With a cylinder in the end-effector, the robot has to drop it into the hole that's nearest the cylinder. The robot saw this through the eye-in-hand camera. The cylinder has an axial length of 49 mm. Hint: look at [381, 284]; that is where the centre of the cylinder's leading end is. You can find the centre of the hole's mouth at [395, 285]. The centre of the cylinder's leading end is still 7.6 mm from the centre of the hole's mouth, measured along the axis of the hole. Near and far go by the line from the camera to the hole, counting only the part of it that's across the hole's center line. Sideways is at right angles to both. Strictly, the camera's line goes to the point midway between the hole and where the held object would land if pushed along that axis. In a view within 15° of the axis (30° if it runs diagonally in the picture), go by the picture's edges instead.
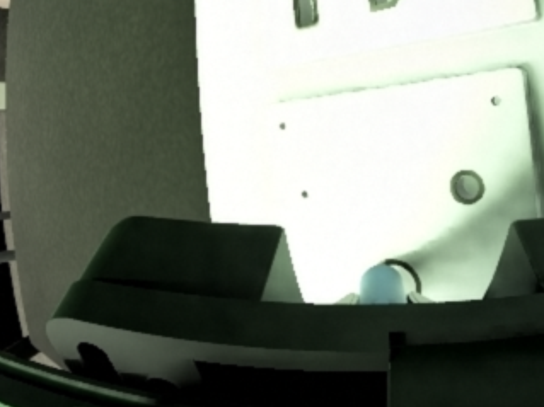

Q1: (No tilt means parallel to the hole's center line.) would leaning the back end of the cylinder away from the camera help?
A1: yes

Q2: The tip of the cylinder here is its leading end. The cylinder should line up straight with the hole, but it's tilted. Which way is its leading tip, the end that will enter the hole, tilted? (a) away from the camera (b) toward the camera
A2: a

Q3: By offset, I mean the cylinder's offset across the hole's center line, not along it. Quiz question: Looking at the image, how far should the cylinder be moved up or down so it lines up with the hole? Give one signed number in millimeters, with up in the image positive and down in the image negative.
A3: -3.5 mm

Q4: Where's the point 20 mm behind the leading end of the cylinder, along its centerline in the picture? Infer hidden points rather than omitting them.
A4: [382, 300]

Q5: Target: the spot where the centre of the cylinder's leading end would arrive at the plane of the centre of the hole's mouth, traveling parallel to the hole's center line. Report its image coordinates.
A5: [390, 278]
